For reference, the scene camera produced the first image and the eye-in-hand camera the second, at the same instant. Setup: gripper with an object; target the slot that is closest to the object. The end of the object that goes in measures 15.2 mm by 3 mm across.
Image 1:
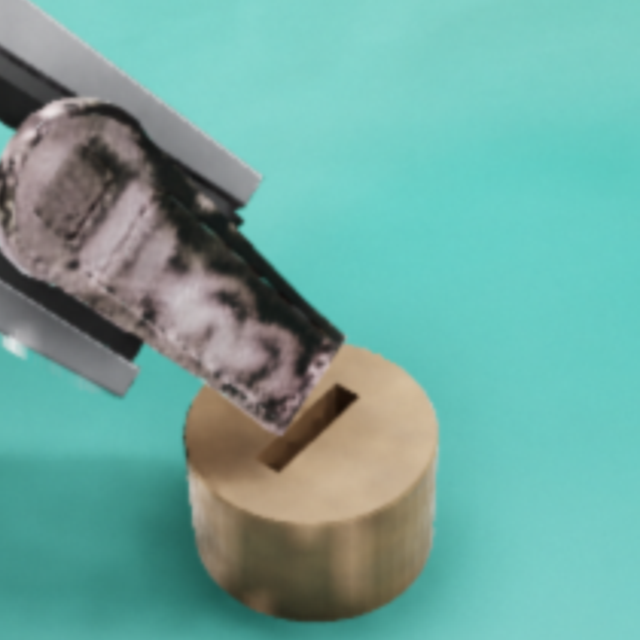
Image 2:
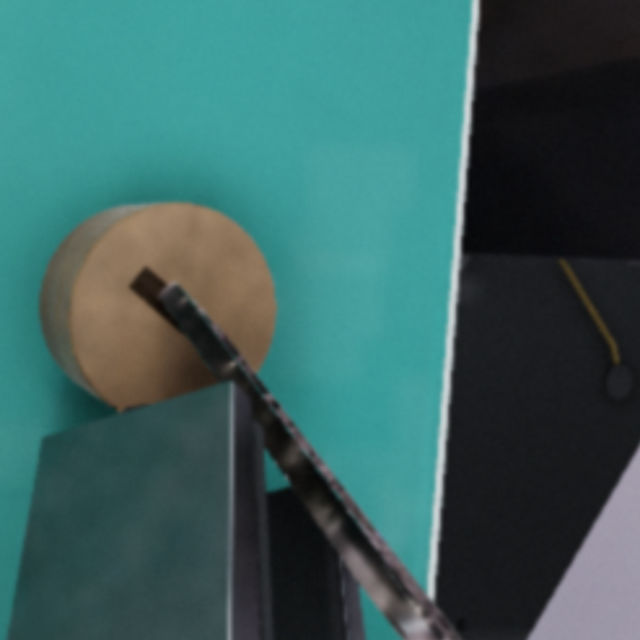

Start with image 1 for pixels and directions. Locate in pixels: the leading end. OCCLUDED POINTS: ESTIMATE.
(307, 383)

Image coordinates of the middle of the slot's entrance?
(307, 427)

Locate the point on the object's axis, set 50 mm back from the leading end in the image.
(51, 173)

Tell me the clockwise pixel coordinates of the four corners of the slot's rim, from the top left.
(254, 458), (335, 383), (360, 396), (278, 473)

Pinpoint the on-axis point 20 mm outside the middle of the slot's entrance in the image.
(303, 315)

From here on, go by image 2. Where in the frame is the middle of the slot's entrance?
(178, 312)

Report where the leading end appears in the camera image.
(193, 316)

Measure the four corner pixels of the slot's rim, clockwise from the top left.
(145, 265), (226, 337), (210, 358), (128, 286)

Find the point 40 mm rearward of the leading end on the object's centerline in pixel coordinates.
(364, 547)

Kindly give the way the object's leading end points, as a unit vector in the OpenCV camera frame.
[-0.48, -0.43, 0.77]

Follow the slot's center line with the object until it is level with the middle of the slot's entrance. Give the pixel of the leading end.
(175, 311)

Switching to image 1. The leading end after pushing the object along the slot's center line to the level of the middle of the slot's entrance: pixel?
(308, 424)

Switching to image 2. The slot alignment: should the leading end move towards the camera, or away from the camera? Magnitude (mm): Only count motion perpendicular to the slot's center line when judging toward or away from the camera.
Away, 0.5 mm

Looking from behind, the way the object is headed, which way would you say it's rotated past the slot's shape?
Clockwise.

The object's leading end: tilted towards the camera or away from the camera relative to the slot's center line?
Towards

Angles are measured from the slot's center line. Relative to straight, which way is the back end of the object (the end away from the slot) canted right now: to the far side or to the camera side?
Far side

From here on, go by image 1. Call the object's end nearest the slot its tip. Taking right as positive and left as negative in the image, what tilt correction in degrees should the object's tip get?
-30°

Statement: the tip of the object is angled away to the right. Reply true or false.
true

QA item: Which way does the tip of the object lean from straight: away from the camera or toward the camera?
The tip leans 10° away from the camera.

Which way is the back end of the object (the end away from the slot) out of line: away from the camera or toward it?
Toward it
